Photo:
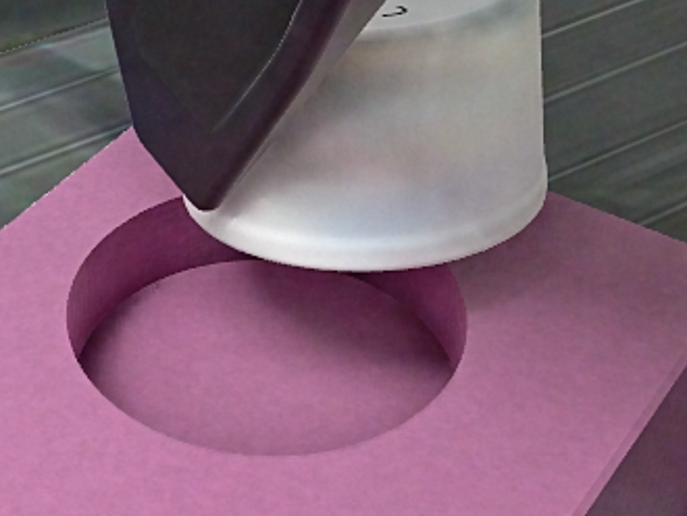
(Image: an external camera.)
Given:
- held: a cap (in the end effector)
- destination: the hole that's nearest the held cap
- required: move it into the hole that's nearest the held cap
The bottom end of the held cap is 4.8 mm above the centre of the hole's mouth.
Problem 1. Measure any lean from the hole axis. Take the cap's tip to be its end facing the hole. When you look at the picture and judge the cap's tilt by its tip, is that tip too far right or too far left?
The tip is too far right.
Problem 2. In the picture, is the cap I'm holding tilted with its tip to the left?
No
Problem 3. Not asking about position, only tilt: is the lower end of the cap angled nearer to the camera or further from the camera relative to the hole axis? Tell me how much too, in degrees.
11.6 deg nearer
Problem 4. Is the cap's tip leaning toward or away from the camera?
It's leaning toward the camera.
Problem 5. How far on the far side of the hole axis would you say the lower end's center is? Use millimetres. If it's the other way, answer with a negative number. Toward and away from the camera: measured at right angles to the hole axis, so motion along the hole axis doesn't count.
+16
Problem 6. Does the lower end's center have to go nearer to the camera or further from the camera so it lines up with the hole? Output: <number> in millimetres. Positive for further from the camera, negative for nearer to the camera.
-16
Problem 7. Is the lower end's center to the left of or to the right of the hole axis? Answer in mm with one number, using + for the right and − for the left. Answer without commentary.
+10
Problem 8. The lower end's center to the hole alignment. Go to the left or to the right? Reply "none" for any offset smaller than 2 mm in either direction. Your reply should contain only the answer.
left
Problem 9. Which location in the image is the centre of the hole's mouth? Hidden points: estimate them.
(264, 307)
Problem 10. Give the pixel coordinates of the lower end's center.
(362, 185)
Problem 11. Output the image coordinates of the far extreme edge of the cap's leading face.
(362, 114)
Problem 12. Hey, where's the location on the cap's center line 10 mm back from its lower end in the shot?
(359, 104)
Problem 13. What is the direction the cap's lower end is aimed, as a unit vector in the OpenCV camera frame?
[0.08, 0.94, 0.34]
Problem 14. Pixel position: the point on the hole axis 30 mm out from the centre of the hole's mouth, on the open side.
(268, 75)
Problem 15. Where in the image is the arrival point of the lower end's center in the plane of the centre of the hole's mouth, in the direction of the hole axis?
(360, 218)
